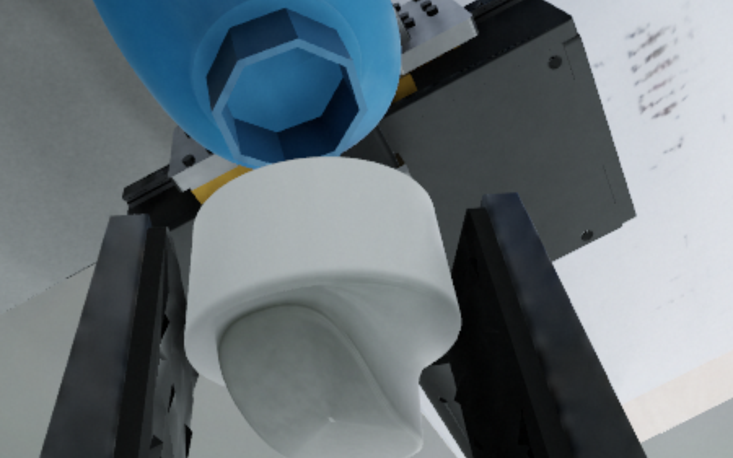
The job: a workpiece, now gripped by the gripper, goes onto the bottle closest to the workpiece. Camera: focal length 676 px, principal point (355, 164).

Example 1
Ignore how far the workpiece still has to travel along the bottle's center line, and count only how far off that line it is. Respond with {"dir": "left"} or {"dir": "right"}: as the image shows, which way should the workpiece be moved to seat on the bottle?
{"dir": "right"}

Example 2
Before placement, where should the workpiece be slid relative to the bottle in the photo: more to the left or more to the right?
It should be slid more to the right.

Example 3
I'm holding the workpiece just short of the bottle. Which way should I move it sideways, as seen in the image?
Right.

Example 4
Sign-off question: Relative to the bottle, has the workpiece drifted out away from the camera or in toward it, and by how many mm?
In toward the camera, 1.0 mm

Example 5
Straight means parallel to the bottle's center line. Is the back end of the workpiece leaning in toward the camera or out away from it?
away

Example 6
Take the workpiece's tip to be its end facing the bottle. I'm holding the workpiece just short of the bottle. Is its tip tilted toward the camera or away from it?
Toward the camera.

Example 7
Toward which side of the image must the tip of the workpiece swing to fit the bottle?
Left

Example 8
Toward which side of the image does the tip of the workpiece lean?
Right
